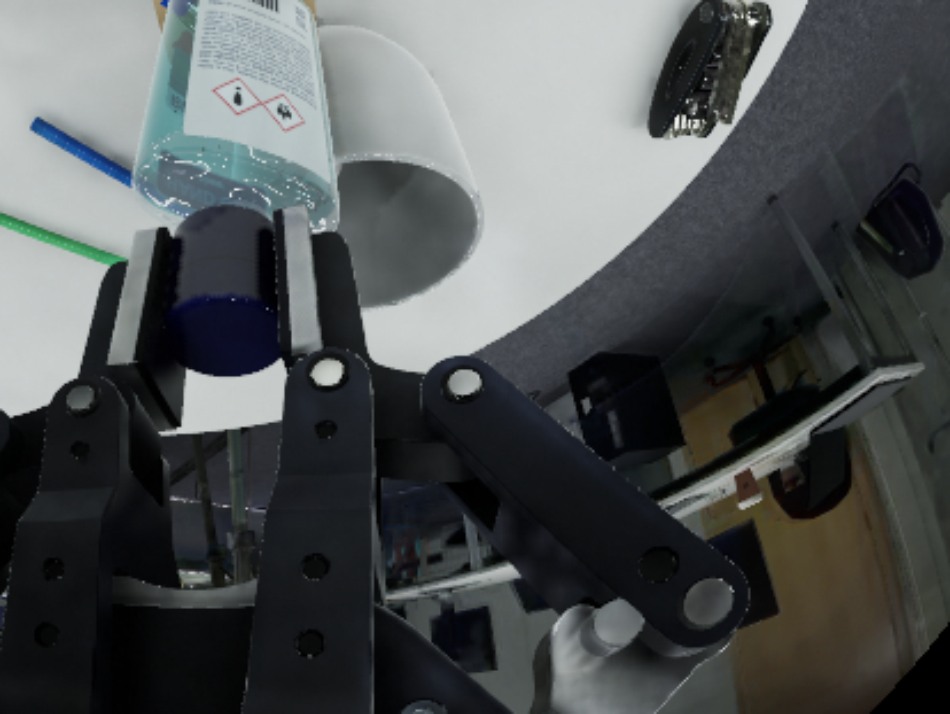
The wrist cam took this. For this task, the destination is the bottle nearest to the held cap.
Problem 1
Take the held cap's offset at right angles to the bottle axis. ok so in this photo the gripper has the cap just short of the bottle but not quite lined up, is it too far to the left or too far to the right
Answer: too far to the left
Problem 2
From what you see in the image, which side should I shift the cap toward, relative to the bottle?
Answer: The right
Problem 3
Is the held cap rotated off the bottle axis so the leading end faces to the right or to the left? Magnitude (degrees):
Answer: 1 deg left
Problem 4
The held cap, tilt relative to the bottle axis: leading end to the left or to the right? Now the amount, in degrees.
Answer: 1 deg left
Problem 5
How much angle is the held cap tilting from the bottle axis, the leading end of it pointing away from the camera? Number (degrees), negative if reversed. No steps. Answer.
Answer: +11
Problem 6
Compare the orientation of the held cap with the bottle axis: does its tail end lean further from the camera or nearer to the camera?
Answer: Nearer
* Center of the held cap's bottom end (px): (227, 246)
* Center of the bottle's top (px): (237, 222)
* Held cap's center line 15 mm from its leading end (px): (226, 297)
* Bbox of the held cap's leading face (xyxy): [172, 204, 282, 284]
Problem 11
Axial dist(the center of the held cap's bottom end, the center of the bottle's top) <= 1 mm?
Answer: No
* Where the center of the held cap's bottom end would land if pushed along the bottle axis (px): (228, 223)
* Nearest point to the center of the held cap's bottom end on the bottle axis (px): (237, 245)
